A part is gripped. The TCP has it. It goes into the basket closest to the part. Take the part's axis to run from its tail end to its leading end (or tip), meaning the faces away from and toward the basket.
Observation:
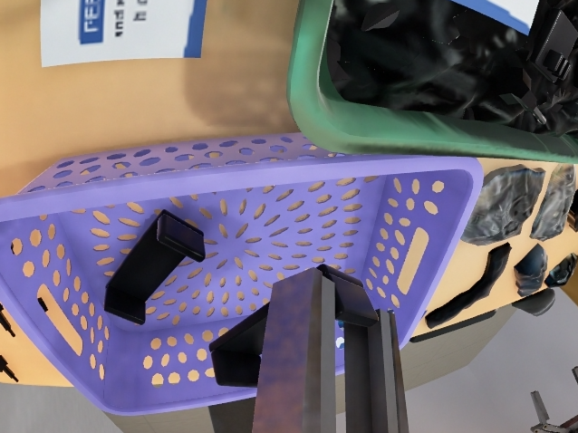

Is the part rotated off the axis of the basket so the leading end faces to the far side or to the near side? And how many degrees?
Near side, 8°
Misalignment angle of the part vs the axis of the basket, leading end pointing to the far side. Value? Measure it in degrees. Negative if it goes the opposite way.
-8
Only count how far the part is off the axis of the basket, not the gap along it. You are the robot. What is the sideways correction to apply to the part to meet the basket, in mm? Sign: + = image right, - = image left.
-15 mm
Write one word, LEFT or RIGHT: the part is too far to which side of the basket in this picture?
RIGHT
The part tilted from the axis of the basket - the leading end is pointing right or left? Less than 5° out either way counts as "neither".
neither
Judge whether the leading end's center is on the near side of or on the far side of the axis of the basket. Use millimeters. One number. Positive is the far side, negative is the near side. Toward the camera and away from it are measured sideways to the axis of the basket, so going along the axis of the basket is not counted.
-18
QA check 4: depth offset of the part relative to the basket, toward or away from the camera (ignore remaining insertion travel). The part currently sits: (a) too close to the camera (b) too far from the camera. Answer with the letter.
a
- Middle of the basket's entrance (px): [251, 330]
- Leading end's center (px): [280, 315]
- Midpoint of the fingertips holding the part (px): [339, 303]
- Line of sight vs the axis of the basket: 57°
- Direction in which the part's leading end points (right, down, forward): [-0.36, -0.69, 0.63]
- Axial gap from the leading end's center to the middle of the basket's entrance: 8 mm
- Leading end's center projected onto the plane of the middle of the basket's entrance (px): [275, 302]
